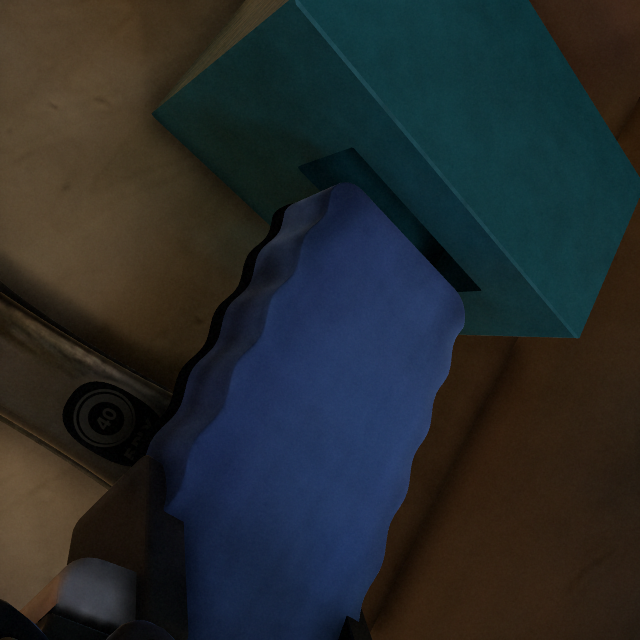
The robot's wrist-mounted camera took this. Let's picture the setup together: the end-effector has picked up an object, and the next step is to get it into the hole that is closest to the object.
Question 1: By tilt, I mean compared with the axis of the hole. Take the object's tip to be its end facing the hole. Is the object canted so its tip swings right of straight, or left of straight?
Left
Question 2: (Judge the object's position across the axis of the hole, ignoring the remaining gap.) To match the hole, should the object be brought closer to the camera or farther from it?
Farther
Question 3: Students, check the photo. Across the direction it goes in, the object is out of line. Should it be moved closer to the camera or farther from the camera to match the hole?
Farther
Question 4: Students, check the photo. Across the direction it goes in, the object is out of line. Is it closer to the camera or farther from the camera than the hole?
Closer
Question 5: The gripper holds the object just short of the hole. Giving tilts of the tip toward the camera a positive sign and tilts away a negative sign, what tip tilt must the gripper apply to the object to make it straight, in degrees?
+8°
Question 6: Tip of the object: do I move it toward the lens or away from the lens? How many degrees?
Toward the lens, 8°
